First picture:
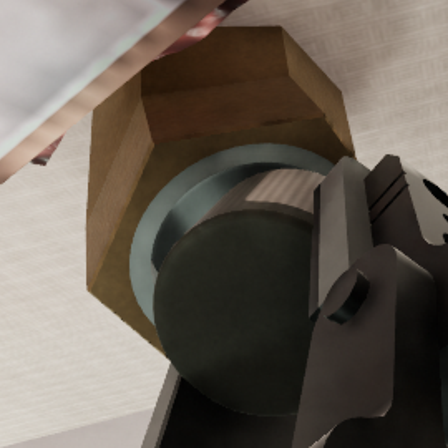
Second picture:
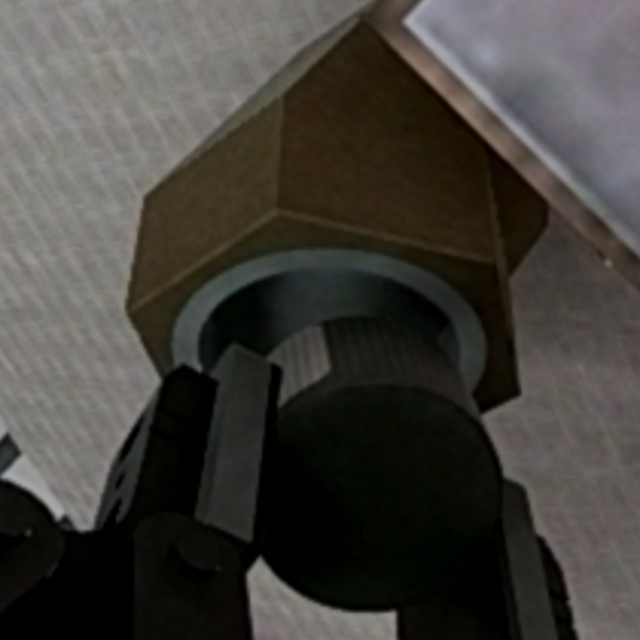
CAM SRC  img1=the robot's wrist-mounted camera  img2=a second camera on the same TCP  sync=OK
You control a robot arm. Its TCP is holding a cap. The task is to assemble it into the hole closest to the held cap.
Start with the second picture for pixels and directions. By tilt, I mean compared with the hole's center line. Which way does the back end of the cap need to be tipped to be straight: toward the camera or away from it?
The back end needs to be tipped away from the camera.
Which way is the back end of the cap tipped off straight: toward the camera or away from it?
The back end is tipped toward the camera.
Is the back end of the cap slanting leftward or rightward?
It slants rightward.
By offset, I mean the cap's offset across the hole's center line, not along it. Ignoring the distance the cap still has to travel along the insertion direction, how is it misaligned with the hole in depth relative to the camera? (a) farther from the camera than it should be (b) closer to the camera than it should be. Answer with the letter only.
a
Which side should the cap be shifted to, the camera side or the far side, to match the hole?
The camera side, 4 mm.
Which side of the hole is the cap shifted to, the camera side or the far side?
The far side, 4 mm.
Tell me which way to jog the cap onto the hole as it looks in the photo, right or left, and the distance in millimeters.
Left, 4 millimeters
